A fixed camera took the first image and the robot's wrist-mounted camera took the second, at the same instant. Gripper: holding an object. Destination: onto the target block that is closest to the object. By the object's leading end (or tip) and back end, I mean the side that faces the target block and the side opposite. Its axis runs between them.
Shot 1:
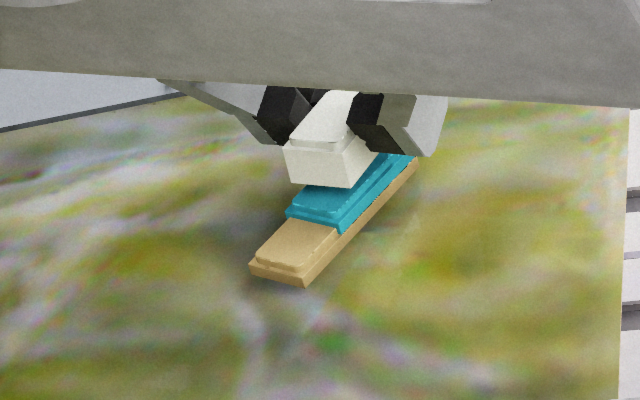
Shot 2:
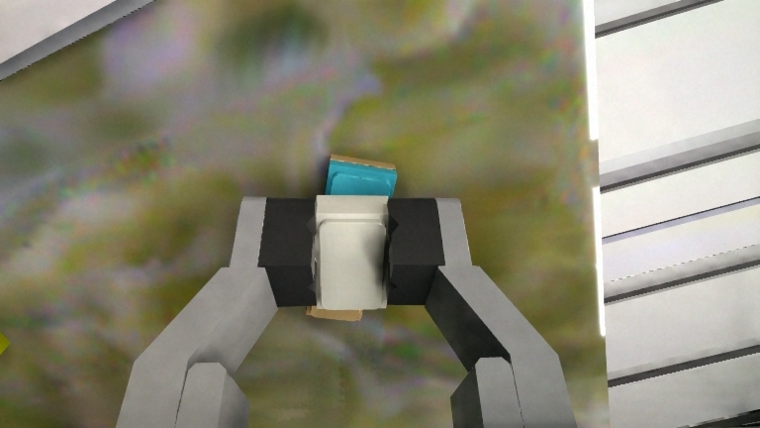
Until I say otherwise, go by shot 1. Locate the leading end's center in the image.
[343, 157]

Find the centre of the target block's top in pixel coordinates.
[347, 170]

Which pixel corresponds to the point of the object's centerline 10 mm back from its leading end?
[334, 121]

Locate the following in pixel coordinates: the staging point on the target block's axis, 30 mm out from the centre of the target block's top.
[317, 63]

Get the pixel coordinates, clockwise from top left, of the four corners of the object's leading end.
[336, 127], [395, 132], [351, 188], [290, 183]

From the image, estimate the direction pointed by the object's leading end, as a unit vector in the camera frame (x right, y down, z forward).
[0.21, 0.83, 0.52]

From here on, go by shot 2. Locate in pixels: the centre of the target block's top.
[352, 233]

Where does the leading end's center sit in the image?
[351, 242]

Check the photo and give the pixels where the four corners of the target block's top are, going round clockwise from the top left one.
[332, 172], [393, 182], [368, 285], [315, 279]

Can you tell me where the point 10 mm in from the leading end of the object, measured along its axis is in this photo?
[351, 264]

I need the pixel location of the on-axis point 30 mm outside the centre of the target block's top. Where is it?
[352, 319]

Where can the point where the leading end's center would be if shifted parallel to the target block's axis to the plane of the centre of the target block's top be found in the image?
[351, 233]

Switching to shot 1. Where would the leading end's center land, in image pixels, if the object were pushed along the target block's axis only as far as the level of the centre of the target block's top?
[347, 170]

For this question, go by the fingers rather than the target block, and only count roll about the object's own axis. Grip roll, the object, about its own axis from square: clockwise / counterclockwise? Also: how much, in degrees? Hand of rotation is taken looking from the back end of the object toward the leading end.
0°

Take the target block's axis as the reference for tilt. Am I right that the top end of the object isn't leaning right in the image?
No

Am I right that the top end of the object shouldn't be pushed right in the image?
Yes

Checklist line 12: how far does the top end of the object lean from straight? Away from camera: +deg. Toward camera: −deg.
3°

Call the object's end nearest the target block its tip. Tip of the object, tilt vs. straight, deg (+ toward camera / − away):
3°

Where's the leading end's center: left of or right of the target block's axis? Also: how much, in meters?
left, 0.0001 m

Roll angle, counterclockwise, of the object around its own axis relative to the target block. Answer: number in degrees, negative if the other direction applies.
+9

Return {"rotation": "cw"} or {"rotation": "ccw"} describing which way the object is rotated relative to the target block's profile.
{"rotation": "ccw"}

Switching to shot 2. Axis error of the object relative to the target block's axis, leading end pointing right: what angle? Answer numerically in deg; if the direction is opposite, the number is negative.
0
